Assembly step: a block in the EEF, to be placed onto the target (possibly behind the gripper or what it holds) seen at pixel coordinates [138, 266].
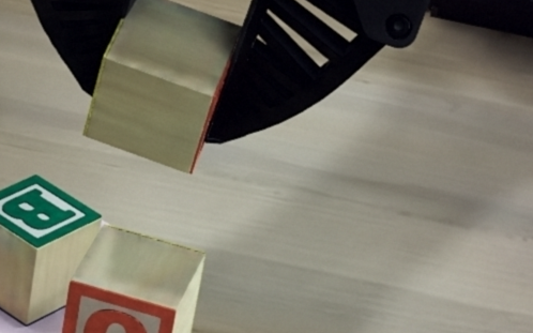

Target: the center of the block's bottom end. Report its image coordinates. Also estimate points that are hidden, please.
(152, 120)

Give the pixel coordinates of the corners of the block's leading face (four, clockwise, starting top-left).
(114, 66), (220, 104), (191, 175), (82, 136)

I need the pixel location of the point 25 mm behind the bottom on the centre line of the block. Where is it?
(172, 52)

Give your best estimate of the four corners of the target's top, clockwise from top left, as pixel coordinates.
(103, 222), (206, 251), (176, 311), (68, 280)

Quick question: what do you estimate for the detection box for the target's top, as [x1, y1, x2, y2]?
[68, 222, 206, 311]

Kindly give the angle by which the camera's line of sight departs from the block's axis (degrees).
46°

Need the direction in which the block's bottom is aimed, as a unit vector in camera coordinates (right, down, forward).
[-0.24, 0.67, 0.70]

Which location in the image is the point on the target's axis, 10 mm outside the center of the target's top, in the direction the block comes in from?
(144, 234)

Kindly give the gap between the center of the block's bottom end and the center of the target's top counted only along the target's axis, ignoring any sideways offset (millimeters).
33.3 mm

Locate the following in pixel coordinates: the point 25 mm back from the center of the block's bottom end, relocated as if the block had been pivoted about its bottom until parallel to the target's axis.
(166, 37)

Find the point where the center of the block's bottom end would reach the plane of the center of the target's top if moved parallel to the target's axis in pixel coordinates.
(135, 224)

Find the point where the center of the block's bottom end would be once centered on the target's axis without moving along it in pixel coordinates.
(156, 160)

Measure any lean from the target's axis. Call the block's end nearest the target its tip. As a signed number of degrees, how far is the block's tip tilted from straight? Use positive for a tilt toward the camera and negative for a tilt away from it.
-13°

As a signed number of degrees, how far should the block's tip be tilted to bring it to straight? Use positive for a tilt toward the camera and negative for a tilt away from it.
+13°

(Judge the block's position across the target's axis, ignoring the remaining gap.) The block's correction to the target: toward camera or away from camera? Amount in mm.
Toward camera, 19.3 mm.

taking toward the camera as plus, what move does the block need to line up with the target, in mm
+19.3 mm

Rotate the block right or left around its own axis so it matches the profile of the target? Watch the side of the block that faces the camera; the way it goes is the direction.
left

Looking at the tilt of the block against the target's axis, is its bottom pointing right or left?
left

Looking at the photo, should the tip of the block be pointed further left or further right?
It should be pointed further right.

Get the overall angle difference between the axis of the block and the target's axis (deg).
14°
